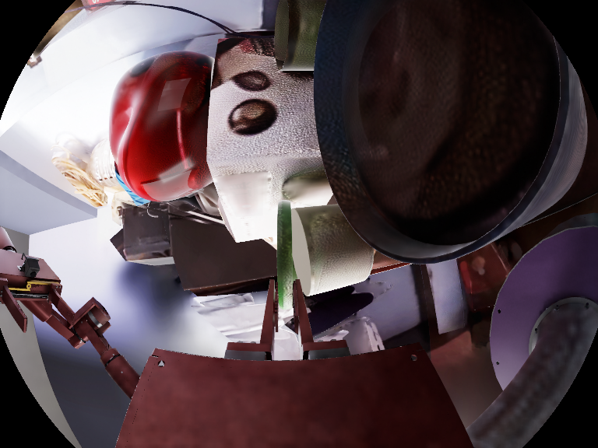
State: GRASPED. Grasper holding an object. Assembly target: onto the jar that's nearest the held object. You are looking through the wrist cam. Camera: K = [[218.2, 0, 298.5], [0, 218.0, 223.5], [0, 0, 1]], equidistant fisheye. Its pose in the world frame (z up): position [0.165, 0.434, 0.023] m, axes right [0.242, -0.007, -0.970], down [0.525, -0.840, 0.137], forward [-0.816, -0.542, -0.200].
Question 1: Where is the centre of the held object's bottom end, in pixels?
(290, 254)

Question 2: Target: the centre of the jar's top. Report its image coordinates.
(298, 252)

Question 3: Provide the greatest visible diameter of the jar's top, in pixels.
90 px

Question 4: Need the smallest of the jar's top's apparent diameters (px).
17 px

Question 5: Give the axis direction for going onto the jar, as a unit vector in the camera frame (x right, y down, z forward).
[0.97, -0.14, 0.20]

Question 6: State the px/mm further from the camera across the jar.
0.1

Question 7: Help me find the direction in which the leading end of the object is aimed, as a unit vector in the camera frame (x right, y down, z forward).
[1.00, -0.01, 0.07]

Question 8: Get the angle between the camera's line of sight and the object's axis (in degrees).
89°

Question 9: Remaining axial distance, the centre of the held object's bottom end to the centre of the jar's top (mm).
14.4 mm

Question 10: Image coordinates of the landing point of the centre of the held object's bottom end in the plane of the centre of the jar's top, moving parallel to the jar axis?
(303, 252)

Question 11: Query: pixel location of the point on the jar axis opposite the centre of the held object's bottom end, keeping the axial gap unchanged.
(287, 254)

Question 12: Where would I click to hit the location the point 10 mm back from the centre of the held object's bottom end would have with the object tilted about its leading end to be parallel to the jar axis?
(281, 256)

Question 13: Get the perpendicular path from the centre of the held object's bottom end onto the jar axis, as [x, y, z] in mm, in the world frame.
[-23.1, -18.5, 0.0]

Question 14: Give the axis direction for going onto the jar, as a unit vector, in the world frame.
[0.00, 0.00, -1.00]

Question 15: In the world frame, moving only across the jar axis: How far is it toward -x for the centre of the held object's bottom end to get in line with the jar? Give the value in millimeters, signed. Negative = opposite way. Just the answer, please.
23.1

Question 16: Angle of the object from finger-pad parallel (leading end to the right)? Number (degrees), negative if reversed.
90

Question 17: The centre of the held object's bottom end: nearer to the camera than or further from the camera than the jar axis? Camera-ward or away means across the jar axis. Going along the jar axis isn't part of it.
nearer

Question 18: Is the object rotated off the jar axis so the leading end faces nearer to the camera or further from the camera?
nearer

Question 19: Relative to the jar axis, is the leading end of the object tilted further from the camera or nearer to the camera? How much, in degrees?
nearer, 7°

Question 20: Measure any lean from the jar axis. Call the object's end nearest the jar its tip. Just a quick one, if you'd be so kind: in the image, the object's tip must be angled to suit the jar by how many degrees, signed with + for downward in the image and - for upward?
-9°

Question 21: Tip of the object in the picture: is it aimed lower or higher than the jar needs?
lower
